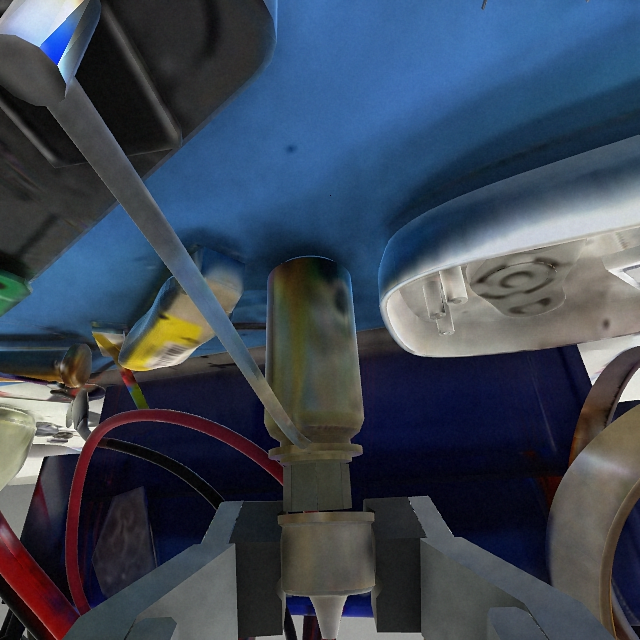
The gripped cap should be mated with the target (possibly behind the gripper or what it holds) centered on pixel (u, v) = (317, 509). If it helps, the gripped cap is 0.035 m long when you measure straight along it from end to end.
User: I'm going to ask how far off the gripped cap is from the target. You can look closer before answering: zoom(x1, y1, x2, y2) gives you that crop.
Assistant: zoom(250, 470, 420, 640)
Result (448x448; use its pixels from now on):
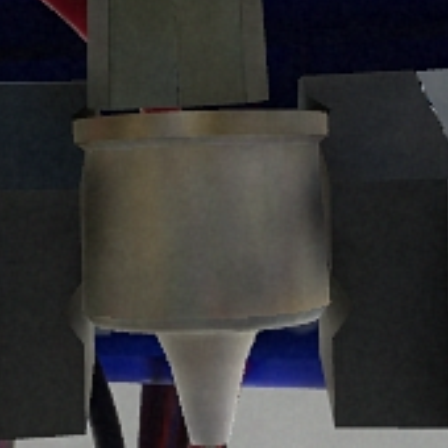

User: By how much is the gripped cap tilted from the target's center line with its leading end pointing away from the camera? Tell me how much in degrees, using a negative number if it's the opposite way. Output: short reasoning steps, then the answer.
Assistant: Leading end at [199, 118]
10 mm back along its center line: [204, 275]
If it were straight, that would be at [207, 273]
The difference has a component of 2.3 px closer to the camera
At about 2.63 px/mm, that's 2.3 / 2.63 = 0.9 mm
Its rear end leans asin(0.9 / 10) = 5° that way, so its leading end points farther from the camera
=> +5
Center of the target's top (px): [178, 104]
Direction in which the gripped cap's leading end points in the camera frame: [-0.03, -0.86, 0.52]
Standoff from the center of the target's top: 1.1 mm
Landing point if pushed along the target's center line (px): [199, 102]
